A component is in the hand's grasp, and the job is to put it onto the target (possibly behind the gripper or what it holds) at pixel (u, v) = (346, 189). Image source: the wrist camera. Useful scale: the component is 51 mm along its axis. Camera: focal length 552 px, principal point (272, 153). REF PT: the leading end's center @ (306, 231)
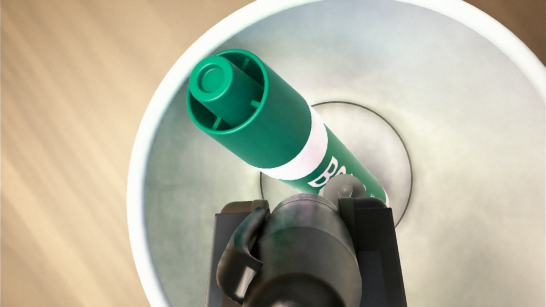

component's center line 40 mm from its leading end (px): (298, 292)
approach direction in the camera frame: [0.09, -0.02, 1.00]

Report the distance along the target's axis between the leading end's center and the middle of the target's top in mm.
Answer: Unclear from nearly end-on: probably 16 to 28 mm. A look from the side would settle it.
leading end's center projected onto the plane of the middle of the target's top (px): (309, 213)
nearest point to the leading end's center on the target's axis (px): (352, 202)

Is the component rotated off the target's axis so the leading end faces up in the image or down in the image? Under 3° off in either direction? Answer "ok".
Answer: ok

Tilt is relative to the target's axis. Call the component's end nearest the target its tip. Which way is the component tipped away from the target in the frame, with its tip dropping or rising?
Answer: dropping

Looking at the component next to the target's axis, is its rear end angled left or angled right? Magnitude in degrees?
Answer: right, 0.7°

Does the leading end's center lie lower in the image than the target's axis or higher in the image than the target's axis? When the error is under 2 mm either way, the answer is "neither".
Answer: lower

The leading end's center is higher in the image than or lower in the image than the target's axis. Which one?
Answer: lower

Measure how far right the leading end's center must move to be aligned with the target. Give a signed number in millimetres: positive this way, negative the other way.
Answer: 7.2
